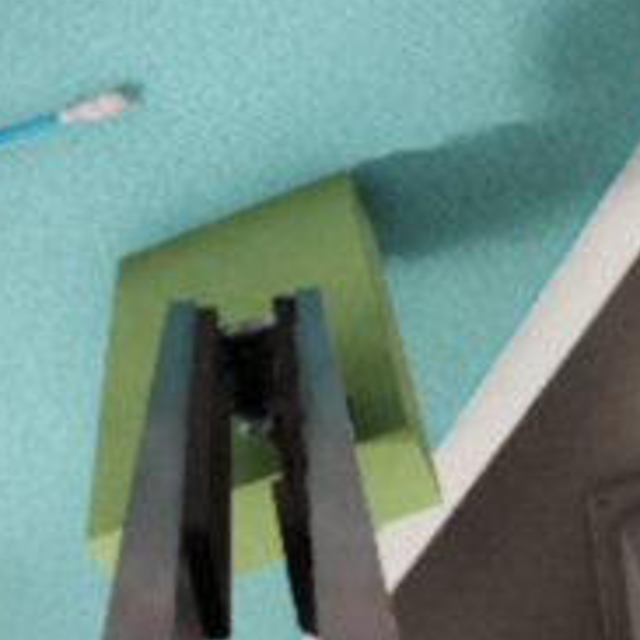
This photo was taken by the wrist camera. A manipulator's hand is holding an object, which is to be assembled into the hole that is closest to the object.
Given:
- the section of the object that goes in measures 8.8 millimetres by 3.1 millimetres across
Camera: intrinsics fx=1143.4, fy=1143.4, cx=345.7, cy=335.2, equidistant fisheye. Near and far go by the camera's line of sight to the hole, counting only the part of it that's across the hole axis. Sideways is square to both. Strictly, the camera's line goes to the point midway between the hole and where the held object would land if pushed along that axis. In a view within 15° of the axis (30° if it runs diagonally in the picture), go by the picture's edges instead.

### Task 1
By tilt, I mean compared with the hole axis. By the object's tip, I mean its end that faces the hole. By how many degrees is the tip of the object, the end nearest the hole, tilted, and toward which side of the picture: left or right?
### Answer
10° to the left
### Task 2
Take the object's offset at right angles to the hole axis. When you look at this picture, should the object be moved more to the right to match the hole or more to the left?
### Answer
right
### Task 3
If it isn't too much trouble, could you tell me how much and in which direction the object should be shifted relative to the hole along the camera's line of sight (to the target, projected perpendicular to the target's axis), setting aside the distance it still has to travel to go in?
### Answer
3.2 mm toward the camera
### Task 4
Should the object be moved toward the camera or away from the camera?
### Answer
toward the camera
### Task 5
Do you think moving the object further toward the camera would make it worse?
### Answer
No
